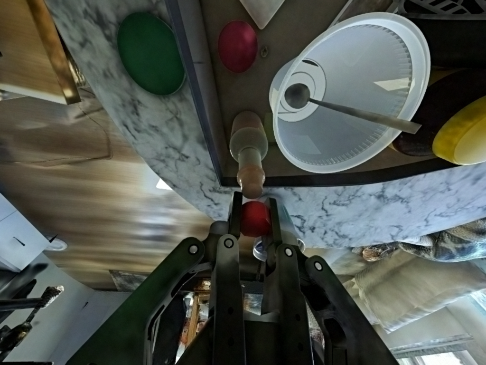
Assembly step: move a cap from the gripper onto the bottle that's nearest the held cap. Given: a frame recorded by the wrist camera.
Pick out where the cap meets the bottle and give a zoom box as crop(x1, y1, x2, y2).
crop(210, 150, 310, 250)
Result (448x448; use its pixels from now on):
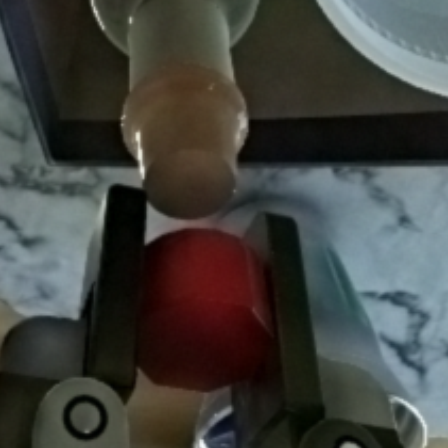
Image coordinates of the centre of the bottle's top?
[189, 186]
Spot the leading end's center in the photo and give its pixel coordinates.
[195, 277]
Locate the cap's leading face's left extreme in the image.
[127, 281]
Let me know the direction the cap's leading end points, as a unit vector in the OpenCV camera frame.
[0.00, -0.60, 0.80]
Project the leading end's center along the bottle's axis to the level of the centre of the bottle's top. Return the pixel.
[191, 216]
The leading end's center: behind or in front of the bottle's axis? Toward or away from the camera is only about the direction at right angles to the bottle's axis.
behind
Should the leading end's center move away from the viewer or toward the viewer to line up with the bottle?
toward
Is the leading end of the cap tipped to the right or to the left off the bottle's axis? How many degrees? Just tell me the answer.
0°
